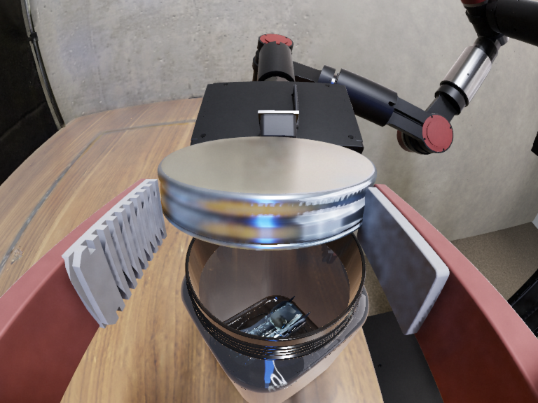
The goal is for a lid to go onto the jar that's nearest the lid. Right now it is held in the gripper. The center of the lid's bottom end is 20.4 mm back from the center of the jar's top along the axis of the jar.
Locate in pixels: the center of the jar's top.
x=276, y=253
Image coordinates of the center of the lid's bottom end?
x=268, y=192
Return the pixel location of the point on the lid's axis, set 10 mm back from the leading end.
x=268, y=168
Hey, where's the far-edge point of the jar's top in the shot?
x=276, y=196
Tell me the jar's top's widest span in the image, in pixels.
182 px
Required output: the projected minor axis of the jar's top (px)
144 px
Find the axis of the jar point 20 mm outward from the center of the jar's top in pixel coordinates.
x=277, y=217
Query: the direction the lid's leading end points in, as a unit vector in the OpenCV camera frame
[-0.01, 0.91, 0.41]
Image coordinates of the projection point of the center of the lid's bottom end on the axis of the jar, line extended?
x=277, y=217
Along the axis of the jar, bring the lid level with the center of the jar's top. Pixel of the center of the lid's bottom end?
x=268, y=228
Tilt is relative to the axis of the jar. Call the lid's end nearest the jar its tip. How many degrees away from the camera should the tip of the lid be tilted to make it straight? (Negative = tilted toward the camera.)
15°
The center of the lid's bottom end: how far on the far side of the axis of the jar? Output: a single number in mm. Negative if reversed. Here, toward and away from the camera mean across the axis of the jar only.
14.6
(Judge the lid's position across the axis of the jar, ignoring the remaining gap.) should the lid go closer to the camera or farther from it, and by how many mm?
closer to the camera, 14.6 mm
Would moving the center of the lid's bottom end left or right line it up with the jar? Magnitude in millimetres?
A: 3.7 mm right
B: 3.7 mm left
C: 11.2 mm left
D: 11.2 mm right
A
